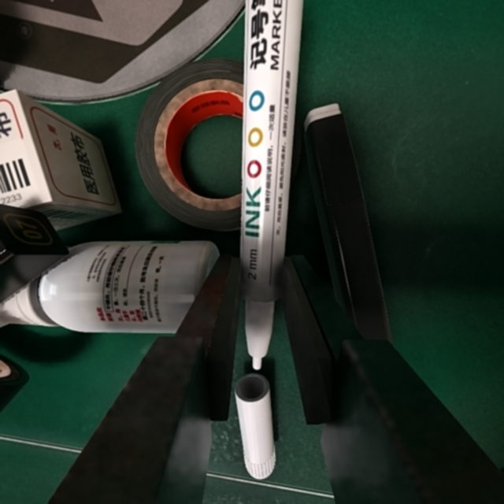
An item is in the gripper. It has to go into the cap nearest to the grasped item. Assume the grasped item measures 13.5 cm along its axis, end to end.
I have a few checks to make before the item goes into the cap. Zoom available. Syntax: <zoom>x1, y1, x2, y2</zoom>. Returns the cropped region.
<zoom>160, 280, 330, 450</zoom>
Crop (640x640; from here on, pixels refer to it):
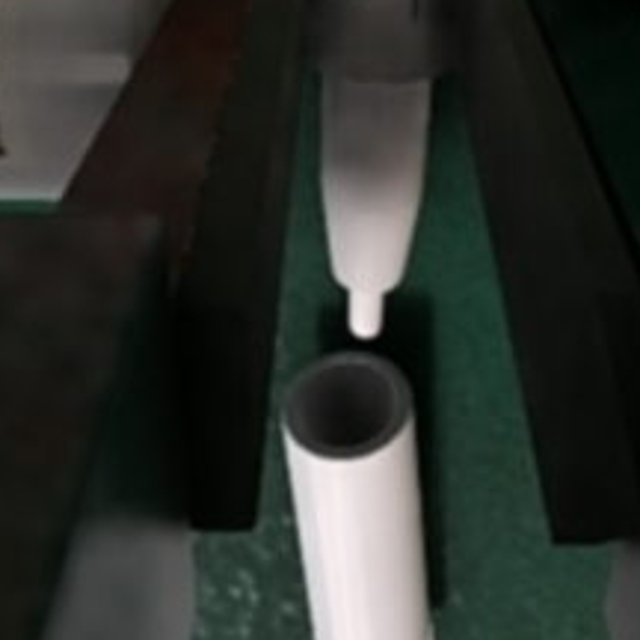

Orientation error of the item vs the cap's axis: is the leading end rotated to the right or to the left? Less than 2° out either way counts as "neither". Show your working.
Leading end at [364, 334]
30 mm back along its center line: [377, 70]
If it were straight, that would be at [337, 68]
The difference has a component of 39.2 px to the right
At about 10.47 px/mm, that's 39.2 / 10.47 = 3.7 mm
Its tail end leans asin(3.7 / 30) = 7° that way, so its leading end points to the left
=> left

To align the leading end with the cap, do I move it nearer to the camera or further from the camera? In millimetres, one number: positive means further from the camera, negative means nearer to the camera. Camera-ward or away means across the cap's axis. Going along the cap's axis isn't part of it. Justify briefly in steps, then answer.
Leading end at [364, 334], cap at [346, 401]
Gap along the axis ≈ 12.0 mm
Pushed straight in, it lands at [374, 429]
Its miss has a component of 31.5 px nearer to the camera
Scale that way ≈ 7.79 px/mm
Offset = 31.5 / 7.79 = 4.0 mm
=> +4.0

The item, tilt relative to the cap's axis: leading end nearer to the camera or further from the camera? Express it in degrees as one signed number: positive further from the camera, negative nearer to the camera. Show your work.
If it were straight, the item would be seen about 48° from end-on
It's seen about 47° from end-on
Its tail end leans 48 - 47 = 1° nearer to the camera, so its leading end points further from the camera
=> +1
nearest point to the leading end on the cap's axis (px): [336, 309]
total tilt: 7°
